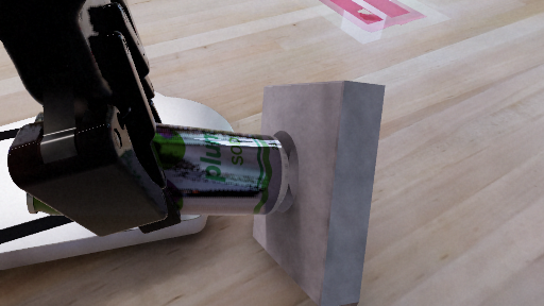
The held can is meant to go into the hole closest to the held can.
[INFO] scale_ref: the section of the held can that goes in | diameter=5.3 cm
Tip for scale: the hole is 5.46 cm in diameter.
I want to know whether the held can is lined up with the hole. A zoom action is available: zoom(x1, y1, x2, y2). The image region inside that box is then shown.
zoom(130, 30, 350, 250)
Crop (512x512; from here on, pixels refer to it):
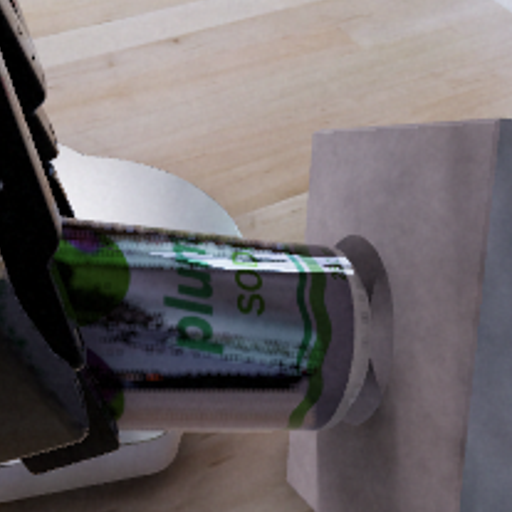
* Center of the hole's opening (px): (349, 329)
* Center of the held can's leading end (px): (335, 338)
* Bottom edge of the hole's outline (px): (350, 424)
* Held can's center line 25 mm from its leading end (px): (255, 334)
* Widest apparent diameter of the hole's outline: 189 px
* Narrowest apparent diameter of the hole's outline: 80 px
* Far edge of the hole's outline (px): (313, 329)
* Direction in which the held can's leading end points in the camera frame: [0.89, 0.07, 0.44]
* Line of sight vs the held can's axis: 63°
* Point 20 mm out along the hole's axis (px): (285, 329)
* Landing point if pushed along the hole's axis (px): (346, 338)
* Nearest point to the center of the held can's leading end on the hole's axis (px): (339, 329)
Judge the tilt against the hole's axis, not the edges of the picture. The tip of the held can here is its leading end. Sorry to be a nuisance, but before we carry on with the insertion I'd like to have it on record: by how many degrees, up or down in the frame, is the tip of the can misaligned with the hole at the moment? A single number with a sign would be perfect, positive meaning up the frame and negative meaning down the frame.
-3°
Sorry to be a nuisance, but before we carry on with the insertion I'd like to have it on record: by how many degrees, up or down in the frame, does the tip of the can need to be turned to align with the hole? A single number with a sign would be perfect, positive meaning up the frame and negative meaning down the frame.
+3°
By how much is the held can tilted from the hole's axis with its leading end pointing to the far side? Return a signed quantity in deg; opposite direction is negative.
3
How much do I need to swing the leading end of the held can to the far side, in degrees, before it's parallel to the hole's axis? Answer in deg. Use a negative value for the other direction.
-3
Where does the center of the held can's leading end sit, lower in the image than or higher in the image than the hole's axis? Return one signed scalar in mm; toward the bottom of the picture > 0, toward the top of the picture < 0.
2.7
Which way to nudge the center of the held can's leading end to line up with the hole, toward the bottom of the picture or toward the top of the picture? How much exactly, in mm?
2.7 mm up
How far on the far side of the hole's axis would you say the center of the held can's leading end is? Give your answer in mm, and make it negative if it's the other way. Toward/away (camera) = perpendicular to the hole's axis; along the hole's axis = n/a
2.6
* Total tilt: 4°
